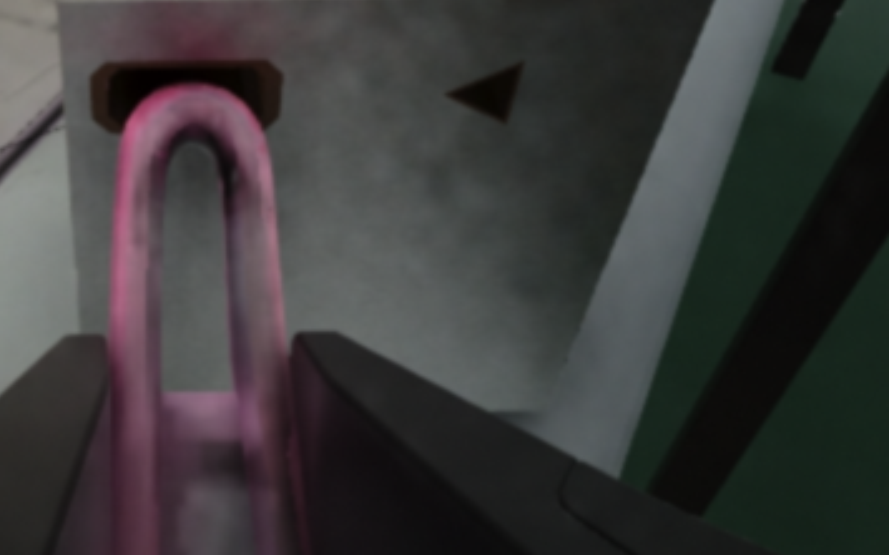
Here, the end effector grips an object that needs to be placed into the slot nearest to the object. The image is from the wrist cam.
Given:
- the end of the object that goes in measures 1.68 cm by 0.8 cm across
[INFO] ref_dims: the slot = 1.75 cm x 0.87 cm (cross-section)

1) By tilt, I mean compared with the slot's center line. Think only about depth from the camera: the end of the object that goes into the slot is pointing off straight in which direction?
Toward the camera

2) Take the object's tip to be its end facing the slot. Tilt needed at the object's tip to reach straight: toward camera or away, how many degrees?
Away, 19°

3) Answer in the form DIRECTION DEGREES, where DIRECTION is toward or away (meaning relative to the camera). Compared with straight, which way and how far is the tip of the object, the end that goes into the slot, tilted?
toward 19

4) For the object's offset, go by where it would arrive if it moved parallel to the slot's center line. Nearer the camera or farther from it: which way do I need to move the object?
Farther from it.

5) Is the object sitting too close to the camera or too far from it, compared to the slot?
Too close
